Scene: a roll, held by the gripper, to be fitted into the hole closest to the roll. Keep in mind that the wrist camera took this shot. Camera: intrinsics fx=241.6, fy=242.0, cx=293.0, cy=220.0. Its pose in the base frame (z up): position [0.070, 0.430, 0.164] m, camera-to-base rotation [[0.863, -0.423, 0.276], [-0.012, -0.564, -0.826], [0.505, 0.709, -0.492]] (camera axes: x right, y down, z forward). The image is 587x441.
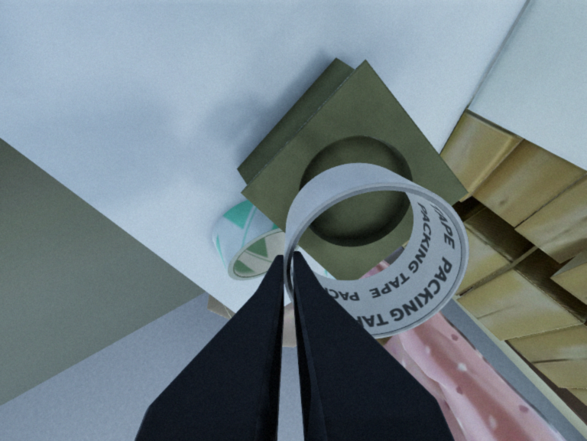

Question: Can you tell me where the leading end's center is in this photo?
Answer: (351, 229)

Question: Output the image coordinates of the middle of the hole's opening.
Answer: (355, 195)

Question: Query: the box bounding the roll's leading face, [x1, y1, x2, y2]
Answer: [286, 163, 418, 283]

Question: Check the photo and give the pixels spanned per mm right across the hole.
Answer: 1.3

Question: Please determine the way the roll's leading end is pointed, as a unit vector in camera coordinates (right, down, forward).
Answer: [0.00, -0.38, 0.92]

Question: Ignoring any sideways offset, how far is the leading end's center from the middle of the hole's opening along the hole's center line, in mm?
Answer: 33.6 mm

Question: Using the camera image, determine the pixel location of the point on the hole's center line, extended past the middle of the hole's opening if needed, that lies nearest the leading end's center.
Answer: (368, 209)

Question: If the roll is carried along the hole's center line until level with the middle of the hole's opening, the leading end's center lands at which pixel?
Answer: (341, 212)

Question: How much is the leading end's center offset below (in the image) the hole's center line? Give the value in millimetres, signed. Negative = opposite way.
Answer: 13.3

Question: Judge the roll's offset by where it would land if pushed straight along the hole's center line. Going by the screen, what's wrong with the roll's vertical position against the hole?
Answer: It's low

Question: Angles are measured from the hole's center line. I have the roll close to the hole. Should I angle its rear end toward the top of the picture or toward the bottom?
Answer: Top

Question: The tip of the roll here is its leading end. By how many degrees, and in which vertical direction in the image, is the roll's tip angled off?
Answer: 2° up

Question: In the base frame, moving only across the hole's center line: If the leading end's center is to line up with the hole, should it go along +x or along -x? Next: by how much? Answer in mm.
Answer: +x, 11.9 mm

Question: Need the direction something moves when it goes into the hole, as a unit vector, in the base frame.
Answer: [0.41, -0.58, -0.71]

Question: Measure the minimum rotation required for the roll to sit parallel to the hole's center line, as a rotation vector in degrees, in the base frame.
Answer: [-2, 0, -1]
